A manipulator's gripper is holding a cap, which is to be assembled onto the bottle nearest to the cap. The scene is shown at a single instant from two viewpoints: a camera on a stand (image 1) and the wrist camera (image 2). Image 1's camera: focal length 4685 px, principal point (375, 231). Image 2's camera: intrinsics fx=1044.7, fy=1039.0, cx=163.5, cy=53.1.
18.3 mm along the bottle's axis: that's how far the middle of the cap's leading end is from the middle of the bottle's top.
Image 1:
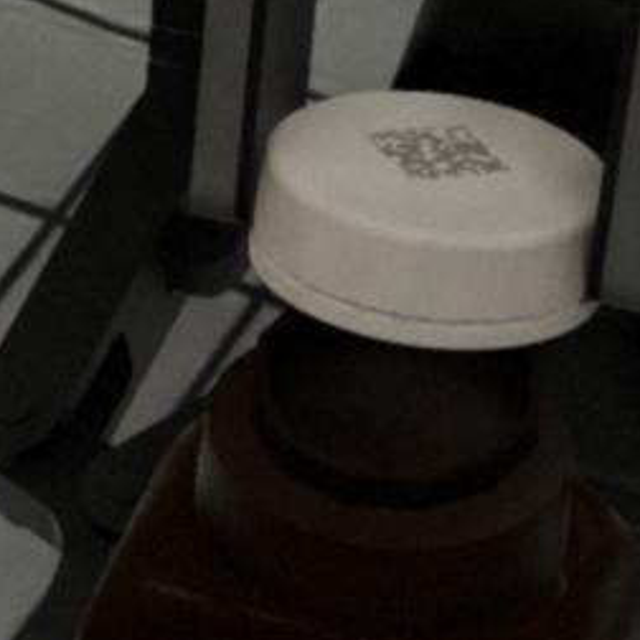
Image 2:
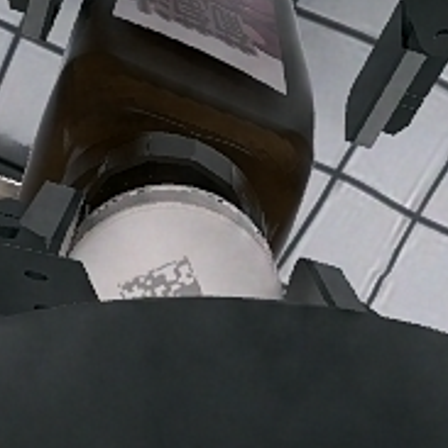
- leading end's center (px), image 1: (425, 267)
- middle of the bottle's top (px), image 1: (398, 374)
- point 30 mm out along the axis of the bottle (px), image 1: (411, 174)
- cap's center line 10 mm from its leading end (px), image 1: (437, 184)
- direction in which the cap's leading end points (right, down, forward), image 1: [-0.12, 0.90, 0.43]
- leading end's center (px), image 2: (167, 295)
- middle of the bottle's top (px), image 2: (162, 233)
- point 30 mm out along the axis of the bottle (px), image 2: (149, 324)
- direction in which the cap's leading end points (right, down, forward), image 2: [-0.01, -0.04, 1.00]
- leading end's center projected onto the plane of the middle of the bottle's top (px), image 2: (173, 242)
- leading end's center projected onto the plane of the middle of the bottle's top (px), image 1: (417, 387)
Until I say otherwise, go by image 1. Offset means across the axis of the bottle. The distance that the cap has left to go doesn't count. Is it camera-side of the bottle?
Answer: Yes.
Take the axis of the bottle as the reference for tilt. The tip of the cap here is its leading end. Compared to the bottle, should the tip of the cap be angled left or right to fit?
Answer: Right.
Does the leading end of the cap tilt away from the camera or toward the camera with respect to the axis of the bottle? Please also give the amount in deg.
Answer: toward, 17°
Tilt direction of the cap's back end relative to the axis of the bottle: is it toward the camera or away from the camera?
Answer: away
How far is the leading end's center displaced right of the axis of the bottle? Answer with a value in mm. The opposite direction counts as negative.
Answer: 2.2
